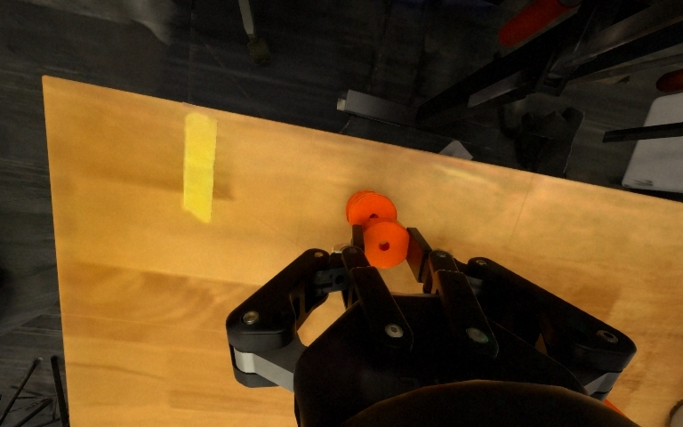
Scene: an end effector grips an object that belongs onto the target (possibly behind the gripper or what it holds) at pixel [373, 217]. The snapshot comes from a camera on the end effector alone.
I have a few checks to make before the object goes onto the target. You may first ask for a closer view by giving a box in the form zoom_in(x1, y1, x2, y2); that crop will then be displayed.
zoom_in(320, 170, 450, 300)
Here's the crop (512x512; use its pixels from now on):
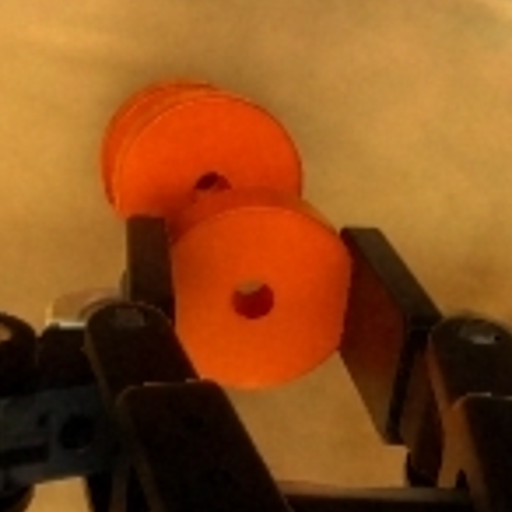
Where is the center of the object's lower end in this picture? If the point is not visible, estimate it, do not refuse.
[247, 275]
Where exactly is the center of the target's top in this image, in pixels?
[211, 189]
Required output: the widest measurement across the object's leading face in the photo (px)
198 px
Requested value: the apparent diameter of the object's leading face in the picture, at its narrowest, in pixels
174 px
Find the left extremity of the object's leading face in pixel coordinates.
[149, 273]
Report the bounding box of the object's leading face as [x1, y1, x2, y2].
[149, 184, 346, 360]
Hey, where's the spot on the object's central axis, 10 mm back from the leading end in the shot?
[254, 301]
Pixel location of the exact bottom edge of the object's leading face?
[241, 360]
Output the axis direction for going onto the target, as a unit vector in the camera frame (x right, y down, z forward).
[-0.06, -0.22, 0.97]
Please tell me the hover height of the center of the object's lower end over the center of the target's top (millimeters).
10.4 mm
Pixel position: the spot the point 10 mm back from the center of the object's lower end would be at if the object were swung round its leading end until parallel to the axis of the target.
[260, 294]
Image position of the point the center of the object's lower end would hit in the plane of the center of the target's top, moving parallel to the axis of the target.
[235, 258]
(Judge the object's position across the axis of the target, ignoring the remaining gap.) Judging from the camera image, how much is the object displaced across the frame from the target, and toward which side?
5.2 mm toward the right
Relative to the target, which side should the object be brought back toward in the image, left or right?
Left
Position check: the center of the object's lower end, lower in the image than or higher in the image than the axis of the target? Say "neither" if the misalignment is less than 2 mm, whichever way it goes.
lower
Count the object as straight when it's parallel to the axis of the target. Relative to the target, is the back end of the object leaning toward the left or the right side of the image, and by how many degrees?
Toward the left side, 5.4 degrees
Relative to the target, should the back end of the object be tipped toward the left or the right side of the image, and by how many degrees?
Toward the right side, 5.4 degrees
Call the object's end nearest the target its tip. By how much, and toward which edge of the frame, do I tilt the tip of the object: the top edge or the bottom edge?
7.8° toward the bottom edge
